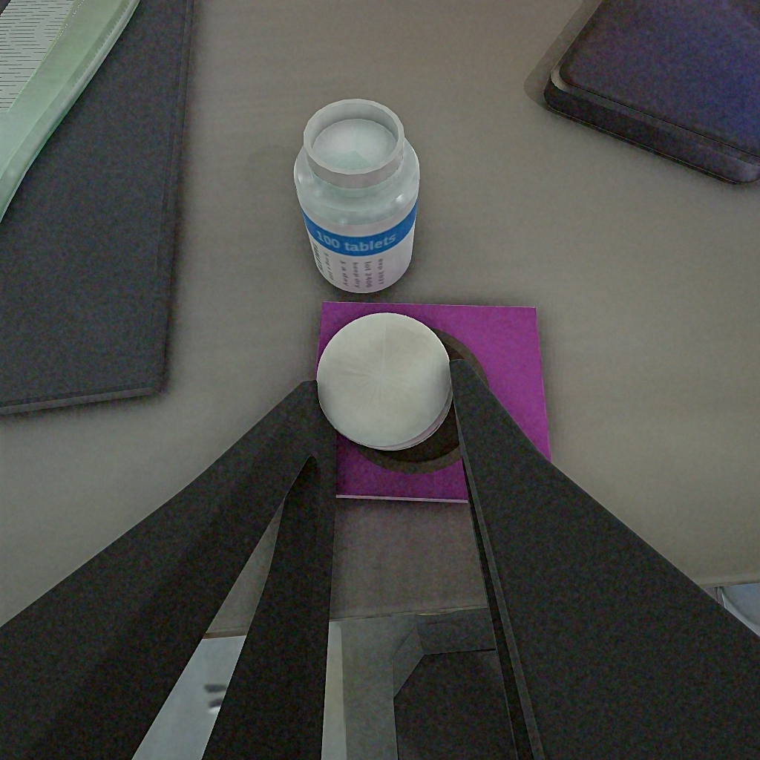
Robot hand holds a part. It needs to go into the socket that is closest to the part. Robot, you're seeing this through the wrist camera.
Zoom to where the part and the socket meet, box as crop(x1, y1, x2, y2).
crop(240, 240, 580, 580)
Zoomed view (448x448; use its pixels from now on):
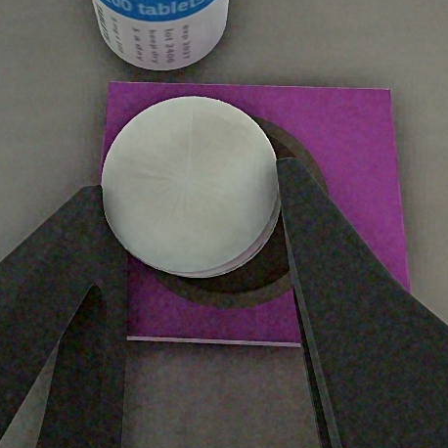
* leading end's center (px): (198, 195)
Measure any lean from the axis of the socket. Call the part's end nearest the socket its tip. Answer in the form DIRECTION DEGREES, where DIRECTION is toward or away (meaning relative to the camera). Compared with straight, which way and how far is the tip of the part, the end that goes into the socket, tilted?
away 9
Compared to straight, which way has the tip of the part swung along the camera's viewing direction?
Away from the camera
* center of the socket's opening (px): (227, 204)
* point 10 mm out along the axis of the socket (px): (231, 185)
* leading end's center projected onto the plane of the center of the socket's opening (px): (198, 200)
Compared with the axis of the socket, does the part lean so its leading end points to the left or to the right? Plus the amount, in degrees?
right, 8°
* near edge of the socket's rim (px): (218, 293)
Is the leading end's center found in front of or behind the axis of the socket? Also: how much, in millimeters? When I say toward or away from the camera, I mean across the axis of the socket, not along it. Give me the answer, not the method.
behind, 0.1 mm
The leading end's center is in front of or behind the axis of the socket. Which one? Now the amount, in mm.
behind, 0.1 mm
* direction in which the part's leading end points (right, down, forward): [0.17, 0.19, 0.97]
